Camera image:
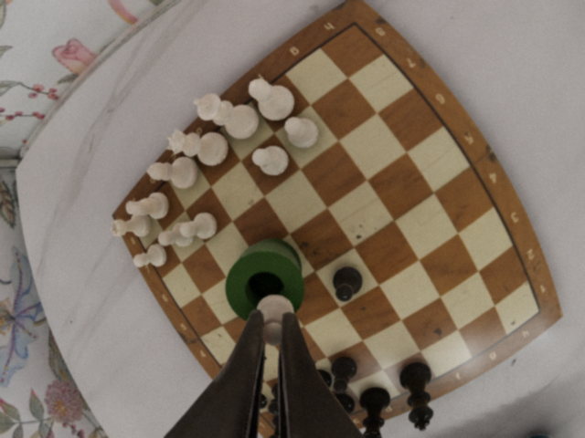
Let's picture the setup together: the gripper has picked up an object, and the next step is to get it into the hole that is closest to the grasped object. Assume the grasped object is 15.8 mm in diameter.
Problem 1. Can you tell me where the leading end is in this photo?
(275, 311)

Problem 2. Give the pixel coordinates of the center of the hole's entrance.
(264, 290)

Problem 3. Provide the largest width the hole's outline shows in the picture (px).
39

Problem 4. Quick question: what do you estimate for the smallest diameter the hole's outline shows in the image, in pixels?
37

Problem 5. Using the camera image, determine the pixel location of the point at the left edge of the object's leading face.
(256, 309)

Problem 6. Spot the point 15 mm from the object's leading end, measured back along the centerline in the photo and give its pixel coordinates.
(274, 328)

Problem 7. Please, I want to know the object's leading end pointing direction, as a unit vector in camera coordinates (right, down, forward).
[-0.04, -0.12, 0.99]

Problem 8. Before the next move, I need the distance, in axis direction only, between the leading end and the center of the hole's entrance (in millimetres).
1

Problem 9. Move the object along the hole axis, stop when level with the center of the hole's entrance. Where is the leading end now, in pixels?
(275, 310)

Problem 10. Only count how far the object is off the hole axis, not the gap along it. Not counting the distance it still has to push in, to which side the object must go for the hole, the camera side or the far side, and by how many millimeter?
To the camera side, 8 mm.

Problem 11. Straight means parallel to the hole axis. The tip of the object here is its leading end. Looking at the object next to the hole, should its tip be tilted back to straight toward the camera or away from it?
Its tip should be tilted back away from the camera.
